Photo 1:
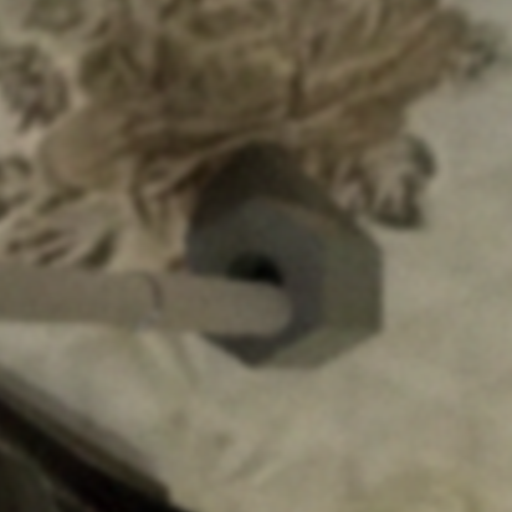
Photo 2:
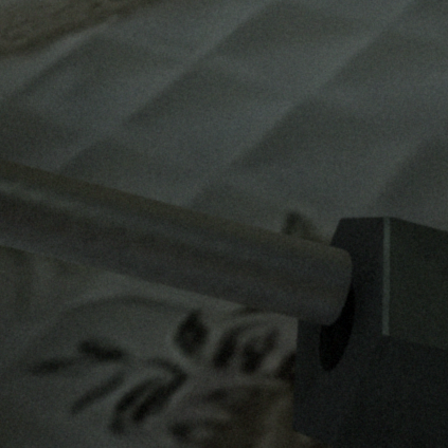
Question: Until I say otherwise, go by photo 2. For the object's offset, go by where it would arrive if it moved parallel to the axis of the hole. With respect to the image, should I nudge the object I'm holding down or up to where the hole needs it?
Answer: down
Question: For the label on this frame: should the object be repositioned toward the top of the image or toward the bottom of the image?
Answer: Bottom
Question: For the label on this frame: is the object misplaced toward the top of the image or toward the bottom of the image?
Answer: Top
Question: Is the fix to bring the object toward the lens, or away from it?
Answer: Away from the lens, 4.4 mm.
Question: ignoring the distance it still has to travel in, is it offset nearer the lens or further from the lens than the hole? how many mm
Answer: nearer the lens, 4.4 mm
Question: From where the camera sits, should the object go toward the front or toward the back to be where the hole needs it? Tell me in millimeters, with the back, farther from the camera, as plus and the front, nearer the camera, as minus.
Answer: +4.4 mm
